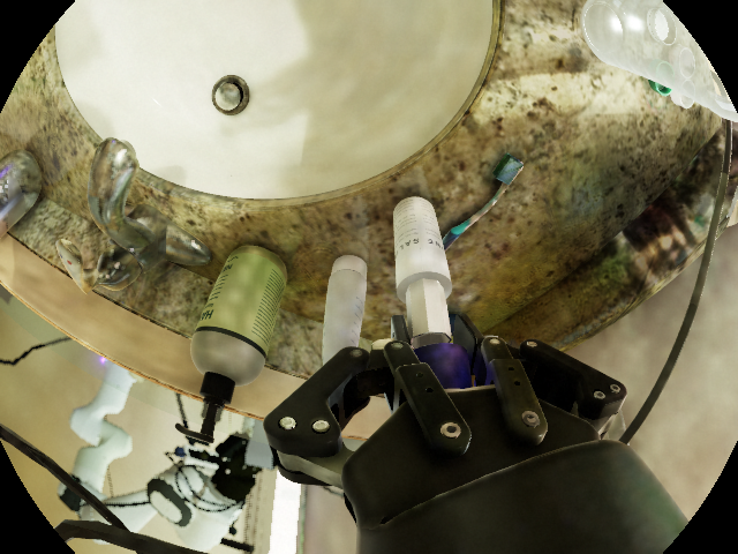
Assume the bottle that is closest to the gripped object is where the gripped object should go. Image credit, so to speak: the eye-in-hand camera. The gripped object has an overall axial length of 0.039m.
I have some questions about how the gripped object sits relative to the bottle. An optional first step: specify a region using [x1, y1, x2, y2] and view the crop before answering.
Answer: [360, 300, 480, 420]
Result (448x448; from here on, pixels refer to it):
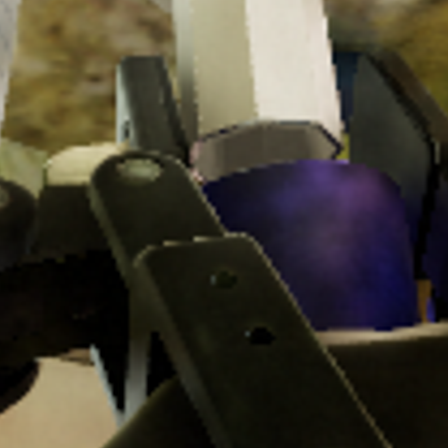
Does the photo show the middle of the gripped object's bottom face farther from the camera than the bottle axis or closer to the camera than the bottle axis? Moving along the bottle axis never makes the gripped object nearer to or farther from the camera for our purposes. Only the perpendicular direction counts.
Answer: Farther
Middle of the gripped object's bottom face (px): [284, 215]
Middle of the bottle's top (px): [264, 158]
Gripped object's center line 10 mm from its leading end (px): [291, 277]
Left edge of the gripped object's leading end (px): [166, 230]
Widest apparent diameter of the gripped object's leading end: 239 px
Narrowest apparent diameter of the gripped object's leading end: 101 px
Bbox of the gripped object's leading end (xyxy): [165, 157, 401, 263]
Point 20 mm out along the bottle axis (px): [275, 285]
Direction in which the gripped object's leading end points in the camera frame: [0.02, -0.73, 0.68]
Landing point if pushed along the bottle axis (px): [280, 176]
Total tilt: 1°
